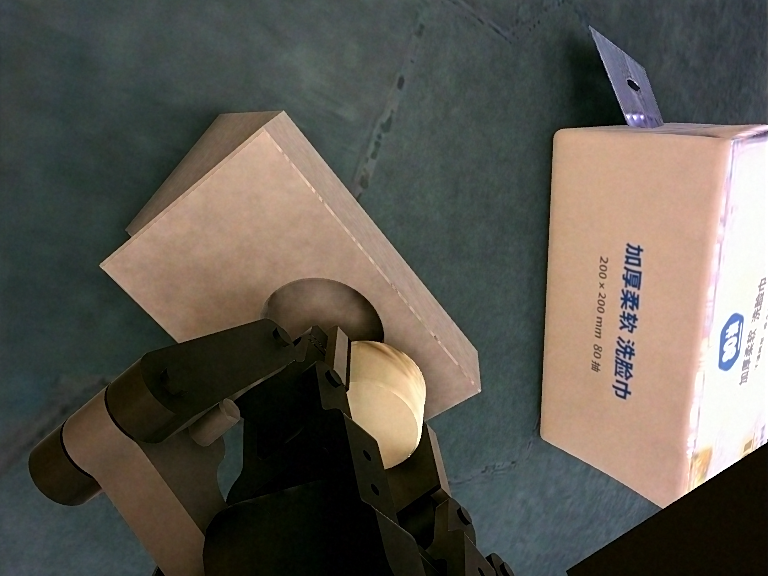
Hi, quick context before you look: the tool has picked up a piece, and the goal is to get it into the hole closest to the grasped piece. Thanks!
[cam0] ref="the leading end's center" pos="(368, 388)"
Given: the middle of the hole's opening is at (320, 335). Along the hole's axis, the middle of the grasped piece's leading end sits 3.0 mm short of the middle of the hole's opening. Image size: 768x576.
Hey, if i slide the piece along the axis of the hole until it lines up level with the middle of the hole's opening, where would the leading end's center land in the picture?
(369, 383)

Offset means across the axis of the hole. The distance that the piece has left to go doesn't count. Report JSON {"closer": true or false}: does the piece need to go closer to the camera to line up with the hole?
{"closer": true}

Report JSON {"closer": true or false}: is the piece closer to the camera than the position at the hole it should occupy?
{"closer": false}

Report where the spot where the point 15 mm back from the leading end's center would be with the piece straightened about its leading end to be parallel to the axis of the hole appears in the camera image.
(363, 417)

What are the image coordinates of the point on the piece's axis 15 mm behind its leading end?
(362, 418)

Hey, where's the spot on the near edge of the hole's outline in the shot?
(333, 280)

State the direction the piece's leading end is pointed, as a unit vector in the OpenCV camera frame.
[0.11, -0.46, 0.88]

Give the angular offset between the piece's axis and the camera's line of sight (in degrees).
38°

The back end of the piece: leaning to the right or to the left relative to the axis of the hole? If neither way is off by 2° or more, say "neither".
neither

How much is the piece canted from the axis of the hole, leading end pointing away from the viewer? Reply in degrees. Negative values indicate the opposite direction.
-1

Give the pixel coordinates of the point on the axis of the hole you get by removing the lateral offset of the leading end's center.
(318, 340)

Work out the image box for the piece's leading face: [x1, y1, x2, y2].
[312, 340, 425, 432]
